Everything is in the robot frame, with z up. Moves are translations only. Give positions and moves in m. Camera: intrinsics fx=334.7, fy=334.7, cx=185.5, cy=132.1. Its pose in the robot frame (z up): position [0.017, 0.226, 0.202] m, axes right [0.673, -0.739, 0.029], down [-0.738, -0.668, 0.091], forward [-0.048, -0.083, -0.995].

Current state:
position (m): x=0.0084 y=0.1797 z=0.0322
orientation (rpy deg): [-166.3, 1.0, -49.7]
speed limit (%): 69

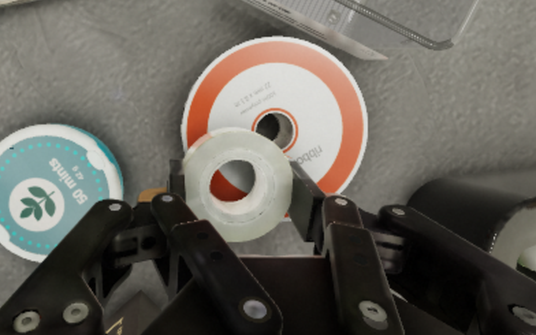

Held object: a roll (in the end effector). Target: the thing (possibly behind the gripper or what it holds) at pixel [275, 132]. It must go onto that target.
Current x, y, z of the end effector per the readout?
x=0.0084 y=0.1797 z=0.0322

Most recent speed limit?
69%

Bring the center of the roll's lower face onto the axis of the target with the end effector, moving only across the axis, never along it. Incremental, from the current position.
x=0.0320 y=-0.0016 z=0.0000
